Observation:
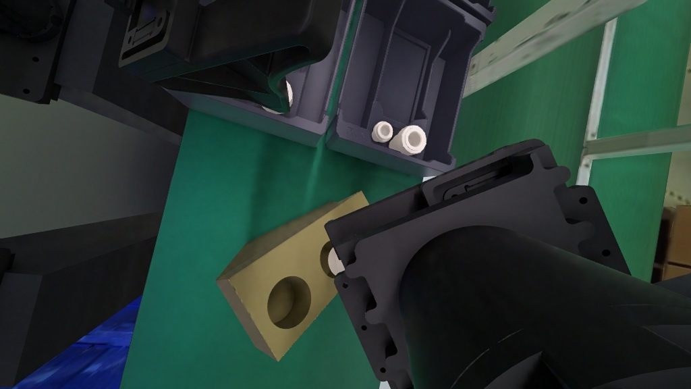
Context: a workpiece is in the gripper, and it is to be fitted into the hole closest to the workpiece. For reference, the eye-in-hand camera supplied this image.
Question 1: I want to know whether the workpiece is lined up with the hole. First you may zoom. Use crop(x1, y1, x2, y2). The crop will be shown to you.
crop(270, 220, 370, 320)
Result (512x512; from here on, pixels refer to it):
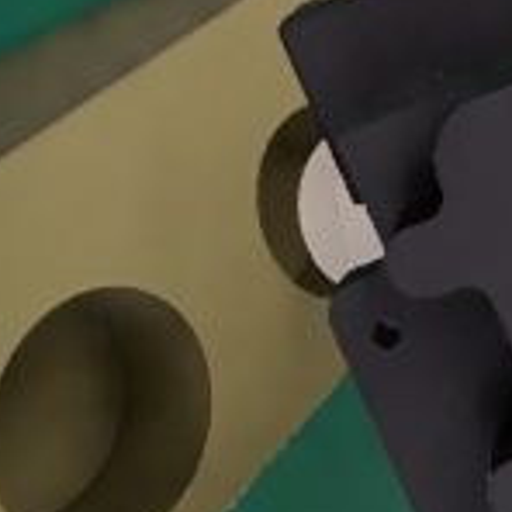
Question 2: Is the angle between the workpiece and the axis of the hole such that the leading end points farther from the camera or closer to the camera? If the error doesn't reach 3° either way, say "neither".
neither
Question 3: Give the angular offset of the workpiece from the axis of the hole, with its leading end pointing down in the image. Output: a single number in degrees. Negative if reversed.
0
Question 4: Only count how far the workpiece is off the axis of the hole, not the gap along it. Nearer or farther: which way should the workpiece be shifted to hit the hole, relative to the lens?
Farther
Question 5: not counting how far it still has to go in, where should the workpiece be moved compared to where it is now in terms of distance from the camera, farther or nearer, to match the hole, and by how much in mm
farther, 2.1 mm
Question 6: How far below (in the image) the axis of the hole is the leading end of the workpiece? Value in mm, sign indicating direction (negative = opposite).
2.7
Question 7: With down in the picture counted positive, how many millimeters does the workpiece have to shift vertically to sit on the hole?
-2.7 mm
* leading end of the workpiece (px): [358, 207]
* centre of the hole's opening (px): [337, 196]
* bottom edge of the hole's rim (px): [350, 298]
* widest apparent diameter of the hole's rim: 200 px
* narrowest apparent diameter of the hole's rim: 152 px
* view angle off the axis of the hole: 37°
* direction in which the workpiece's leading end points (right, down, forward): [-0.65, 0.33, 0.69]
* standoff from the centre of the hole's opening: 9.1 mm
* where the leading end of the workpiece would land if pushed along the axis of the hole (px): [330, 211]
